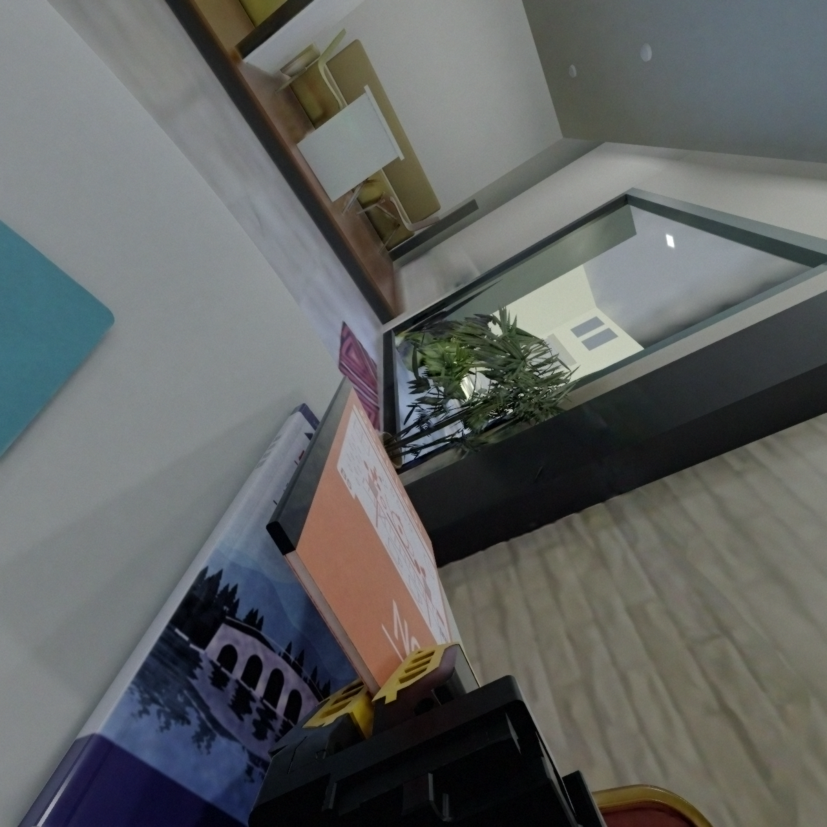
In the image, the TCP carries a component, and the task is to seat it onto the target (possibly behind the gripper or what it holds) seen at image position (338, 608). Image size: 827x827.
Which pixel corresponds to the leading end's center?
(391,539)
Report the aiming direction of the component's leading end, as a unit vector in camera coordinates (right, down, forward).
[-0.91, 0.42, 0.04]
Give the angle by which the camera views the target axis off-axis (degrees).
57°
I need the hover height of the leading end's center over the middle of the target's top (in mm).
45.8 mm
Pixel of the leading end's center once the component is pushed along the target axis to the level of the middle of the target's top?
(332,564)
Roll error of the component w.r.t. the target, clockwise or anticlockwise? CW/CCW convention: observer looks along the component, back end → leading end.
Clockwise
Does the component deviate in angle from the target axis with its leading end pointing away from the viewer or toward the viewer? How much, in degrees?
Toward, 13°
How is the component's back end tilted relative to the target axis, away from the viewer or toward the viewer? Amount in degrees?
Away, 13°
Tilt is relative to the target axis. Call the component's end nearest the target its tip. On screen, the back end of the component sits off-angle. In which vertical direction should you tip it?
Down
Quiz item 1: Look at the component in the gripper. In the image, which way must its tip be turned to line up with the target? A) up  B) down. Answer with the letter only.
A
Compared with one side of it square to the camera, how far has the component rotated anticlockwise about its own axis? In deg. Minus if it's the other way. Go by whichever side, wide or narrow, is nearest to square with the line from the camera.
29
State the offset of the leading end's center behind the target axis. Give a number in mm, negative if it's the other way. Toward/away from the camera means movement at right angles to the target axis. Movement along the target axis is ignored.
7.8
